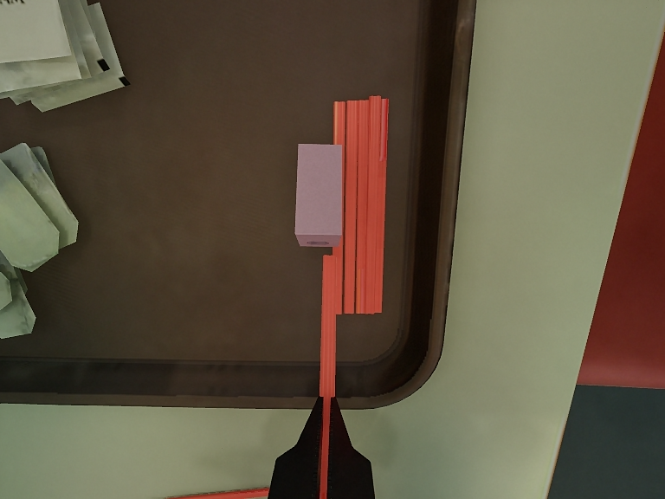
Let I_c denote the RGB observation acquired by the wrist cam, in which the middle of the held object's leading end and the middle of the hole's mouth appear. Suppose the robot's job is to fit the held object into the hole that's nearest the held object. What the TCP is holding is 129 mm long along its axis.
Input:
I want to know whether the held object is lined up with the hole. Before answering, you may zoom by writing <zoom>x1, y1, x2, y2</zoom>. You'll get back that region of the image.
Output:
<zoom>270, 210, 370, 310</zoom>
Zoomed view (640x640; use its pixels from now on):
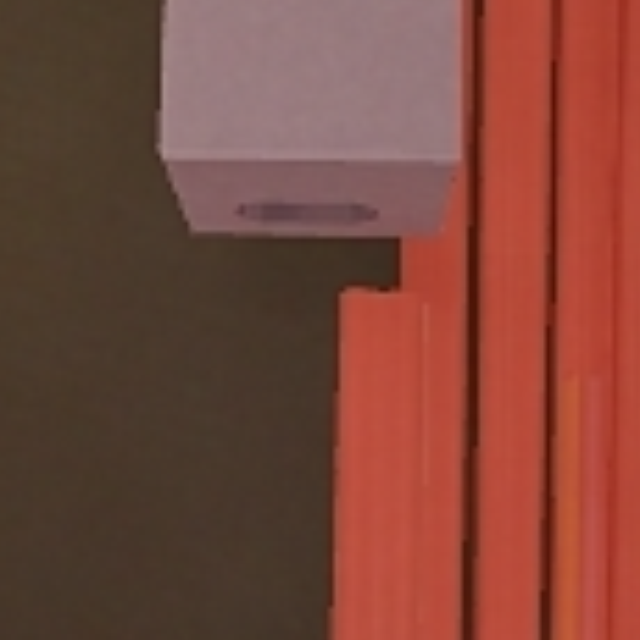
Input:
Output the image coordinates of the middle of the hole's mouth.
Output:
(306, 213)
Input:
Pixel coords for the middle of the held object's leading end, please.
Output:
(383, 295)
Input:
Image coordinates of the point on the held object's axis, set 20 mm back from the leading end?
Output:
(378, 547)
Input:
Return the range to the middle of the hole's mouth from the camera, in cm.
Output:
13.2 cm
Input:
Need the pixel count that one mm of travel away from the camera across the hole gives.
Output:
3.0
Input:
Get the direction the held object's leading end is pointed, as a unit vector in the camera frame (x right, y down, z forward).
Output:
[0.01, -0.95, 0.33]
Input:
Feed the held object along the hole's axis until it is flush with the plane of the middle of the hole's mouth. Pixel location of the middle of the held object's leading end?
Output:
(384, 233)
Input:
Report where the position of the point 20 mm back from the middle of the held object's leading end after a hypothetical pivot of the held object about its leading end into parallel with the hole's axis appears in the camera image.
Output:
(380, 551)
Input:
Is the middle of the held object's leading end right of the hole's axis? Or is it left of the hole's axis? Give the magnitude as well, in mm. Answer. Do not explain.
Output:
right, 6.0 mm
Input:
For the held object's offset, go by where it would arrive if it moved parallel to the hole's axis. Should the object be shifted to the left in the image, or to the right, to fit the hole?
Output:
It should be shifted to the left.
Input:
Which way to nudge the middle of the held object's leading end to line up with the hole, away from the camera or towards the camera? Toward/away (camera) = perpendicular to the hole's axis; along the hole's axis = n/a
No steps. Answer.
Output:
towards
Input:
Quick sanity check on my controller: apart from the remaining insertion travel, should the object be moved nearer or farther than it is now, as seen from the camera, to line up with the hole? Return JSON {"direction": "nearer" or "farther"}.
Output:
{"direction": "nearer"}
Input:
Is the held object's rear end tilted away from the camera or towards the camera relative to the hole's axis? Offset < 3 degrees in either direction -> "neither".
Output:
towards
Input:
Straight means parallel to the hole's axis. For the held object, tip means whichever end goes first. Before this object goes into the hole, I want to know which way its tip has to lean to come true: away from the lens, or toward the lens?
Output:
Toward the lens
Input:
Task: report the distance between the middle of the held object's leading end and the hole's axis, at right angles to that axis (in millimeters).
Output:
9.0 mm
